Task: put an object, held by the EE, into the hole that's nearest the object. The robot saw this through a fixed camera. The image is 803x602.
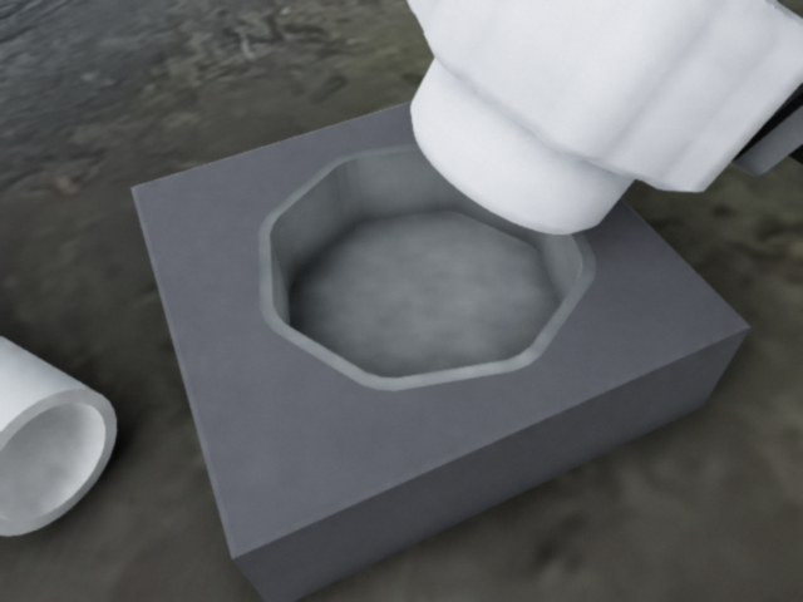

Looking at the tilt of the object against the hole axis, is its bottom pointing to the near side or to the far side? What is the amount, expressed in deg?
near side, 12°
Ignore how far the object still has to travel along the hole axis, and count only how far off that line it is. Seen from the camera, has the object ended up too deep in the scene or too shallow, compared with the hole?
Too deep
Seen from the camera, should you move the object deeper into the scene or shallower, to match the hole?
Shallower
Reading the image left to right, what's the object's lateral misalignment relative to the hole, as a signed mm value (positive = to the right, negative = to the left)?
+16.4 mm
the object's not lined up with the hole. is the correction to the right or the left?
to the left
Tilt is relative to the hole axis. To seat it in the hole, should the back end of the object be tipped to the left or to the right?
left
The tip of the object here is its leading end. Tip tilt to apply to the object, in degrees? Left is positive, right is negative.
-28°
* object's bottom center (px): (502, 167)
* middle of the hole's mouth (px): (420, 244)
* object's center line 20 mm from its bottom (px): (560, 77)
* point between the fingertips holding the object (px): (590, 26)
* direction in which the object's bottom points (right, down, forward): [-0.43, 0.68, 0.59]
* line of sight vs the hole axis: 44°
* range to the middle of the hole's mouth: 14.3 cm
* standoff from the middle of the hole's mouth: 19.3 mm
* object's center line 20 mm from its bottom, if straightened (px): (510, 76)
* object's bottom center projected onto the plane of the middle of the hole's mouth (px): (496, 236)
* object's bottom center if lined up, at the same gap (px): (418, 176)
